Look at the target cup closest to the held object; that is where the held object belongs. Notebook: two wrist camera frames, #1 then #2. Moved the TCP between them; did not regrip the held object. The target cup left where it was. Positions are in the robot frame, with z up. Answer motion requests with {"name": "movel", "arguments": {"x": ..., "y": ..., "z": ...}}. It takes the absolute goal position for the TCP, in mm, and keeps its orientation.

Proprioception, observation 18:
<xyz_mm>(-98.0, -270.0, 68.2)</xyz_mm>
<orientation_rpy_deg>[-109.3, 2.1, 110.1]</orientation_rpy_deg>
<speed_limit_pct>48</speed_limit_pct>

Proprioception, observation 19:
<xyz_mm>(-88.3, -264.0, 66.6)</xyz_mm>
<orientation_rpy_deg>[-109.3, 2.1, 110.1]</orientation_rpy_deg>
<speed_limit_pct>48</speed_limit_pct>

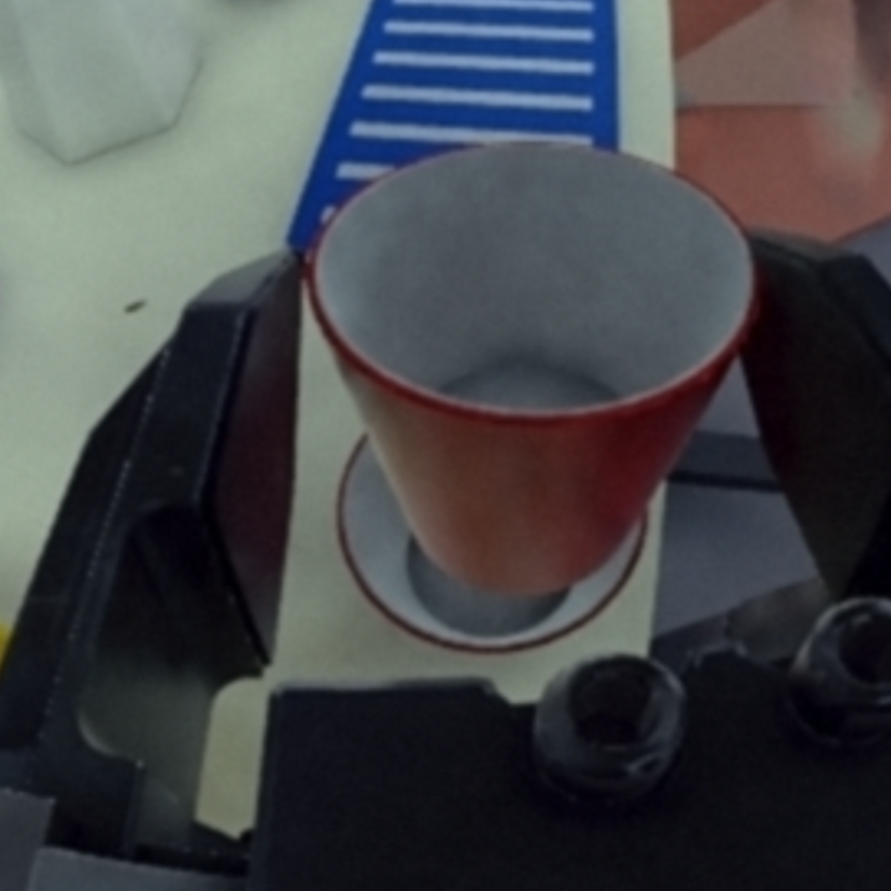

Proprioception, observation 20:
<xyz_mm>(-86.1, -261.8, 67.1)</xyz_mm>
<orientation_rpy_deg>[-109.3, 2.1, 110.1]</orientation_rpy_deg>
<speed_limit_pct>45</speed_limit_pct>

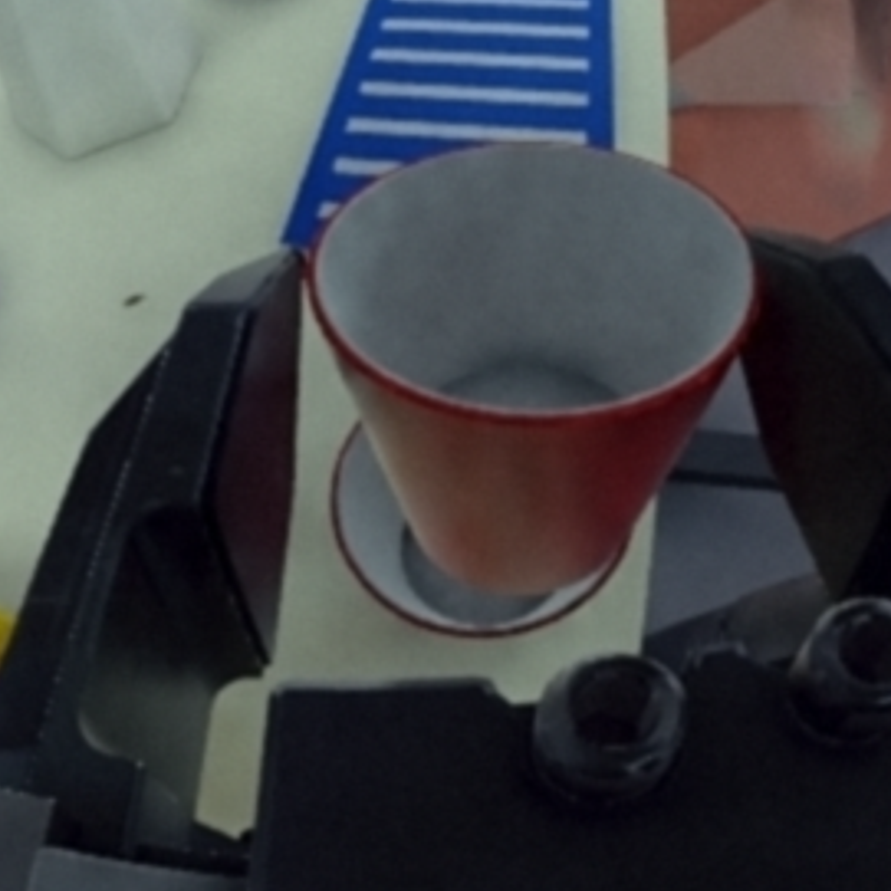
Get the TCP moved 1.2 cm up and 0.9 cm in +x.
{"name": "movel", "arguments": {"x": -77.1, "y": -261.8, "z": 79.1}}
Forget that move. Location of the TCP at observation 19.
(-88.3, -264.0, 66.6)
